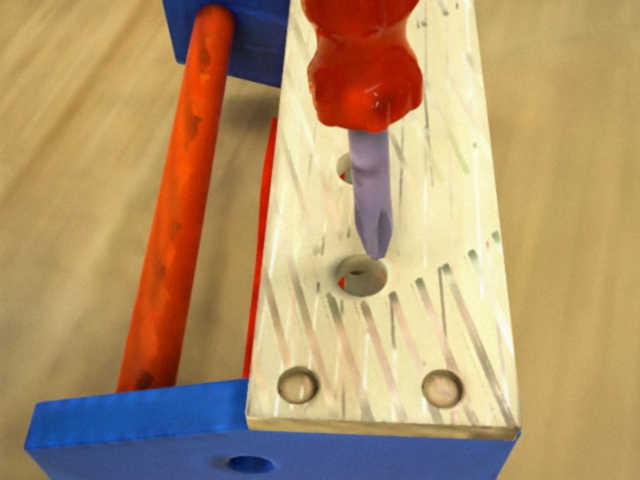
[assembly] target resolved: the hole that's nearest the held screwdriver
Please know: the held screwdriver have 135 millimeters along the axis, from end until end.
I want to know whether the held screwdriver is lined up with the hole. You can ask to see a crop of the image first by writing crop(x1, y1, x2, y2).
crop(290, 180, 450, 340)
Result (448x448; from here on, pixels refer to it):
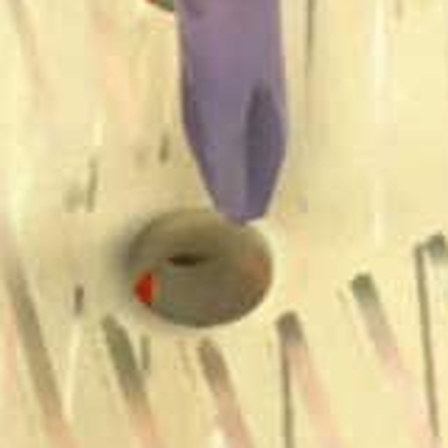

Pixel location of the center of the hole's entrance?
x=201, y=264

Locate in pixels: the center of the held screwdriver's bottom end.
x=242, y=211

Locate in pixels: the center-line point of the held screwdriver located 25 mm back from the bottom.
x=229, y=34

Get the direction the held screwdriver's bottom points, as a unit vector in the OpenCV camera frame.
[0.10, 0.65, 0.75]

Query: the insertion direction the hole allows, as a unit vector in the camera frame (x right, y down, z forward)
[0.01, 0.58, 0.81]

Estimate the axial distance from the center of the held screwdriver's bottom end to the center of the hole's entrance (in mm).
9 mm

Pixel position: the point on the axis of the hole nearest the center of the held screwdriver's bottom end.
x=204, y=212

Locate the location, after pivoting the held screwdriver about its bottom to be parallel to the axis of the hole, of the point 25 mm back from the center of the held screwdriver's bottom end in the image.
x=255, y=52

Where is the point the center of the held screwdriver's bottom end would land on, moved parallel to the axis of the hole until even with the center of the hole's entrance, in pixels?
x=237, y=263

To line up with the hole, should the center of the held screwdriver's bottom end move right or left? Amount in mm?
left, 4 mm

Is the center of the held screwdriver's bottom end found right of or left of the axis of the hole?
right

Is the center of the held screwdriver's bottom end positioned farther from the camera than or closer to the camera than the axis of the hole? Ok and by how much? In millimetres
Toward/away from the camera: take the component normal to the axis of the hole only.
0 mm

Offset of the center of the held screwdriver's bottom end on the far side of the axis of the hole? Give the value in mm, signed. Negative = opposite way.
0

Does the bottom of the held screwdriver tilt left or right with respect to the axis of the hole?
right

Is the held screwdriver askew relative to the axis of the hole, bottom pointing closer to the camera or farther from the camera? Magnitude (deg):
closer, 5°

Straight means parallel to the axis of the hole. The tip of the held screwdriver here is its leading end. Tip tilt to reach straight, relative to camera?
5° away from the camera.

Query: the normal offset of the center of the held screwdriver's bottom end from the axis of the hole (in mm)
4 mm
